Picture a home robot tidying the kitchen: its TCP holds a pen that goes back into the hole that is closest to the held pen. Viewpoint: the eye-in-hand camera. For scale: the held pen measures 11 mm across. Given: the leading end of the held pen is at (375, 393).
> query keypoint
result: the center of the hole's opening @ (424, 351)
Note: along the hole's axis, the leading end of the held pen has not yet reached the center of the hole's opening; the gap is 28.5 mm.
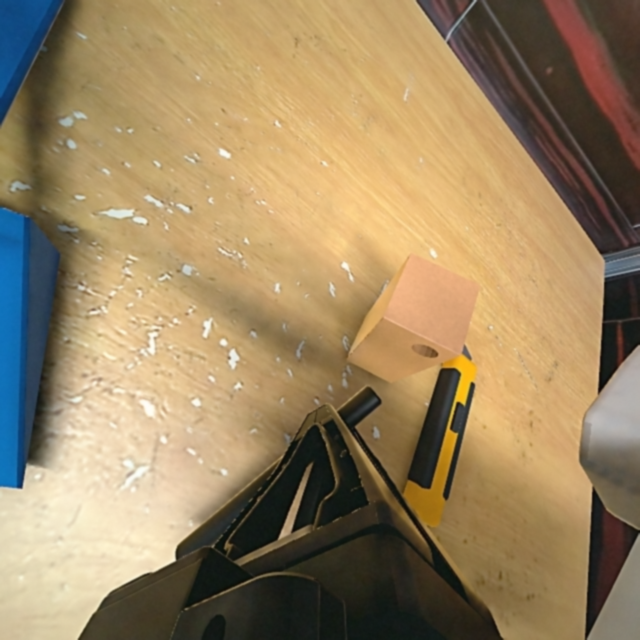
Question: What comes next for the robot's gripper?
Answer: Swing the pen's rear end 28° to the right and 11° nearer to the camera, pivoting on its leading end. Move the pen 14.5 mm to the right and 3.2 mm nearer to the camera. Then guide it straight in.
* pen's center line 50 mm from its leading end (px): (295, 460)
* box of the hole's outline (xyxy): [411, 344, 438, 357]
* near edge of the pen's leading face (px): (374, 391)
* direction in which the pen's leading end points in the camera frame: [0.77, -0.64, 0.03]
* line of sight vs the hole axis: 65°
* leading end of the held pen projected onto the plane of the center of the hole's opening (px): (395, 343)
